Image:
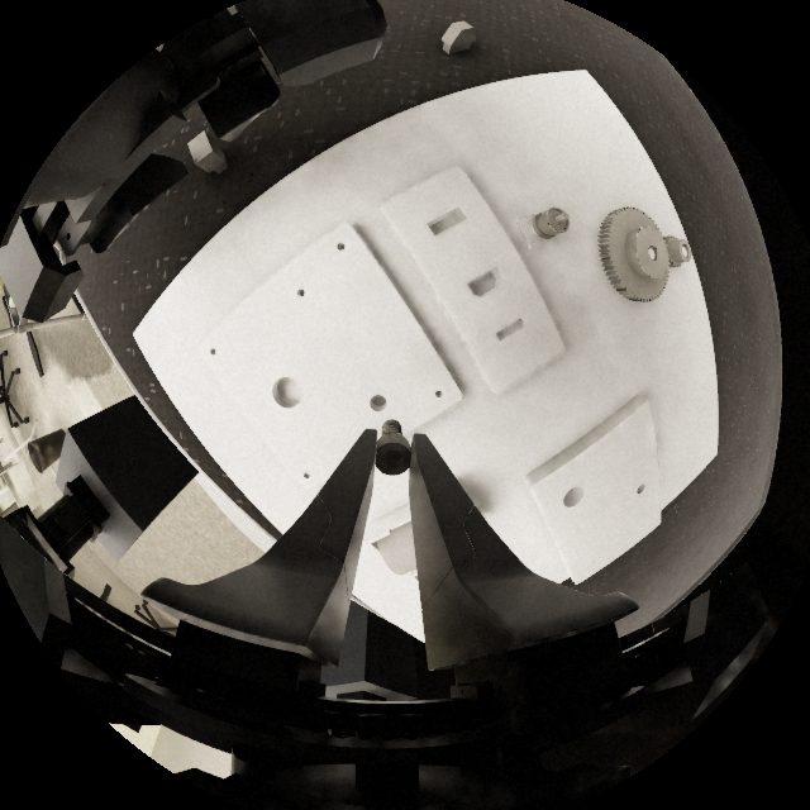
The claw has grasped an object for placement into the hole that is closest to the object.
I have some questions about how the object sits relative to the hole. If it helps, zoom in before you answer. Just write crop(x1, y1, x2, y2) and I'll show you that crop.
crop(360, 350, 490, 480)
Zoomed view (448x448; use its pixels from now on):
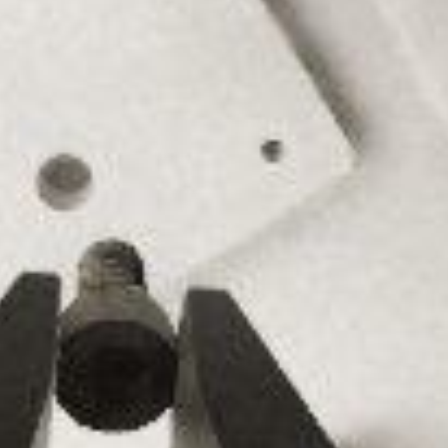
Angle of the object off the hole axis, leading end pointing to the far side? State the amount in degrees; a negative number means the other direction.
+1
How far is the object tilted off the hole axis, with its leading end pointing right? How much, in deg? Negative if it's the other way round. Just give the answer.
-1
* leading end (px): (110, 268)
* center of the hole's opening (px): (65, 183)
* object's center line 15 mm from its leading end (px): (113, 320)
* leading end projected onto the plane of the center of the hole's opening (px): (111, 182)
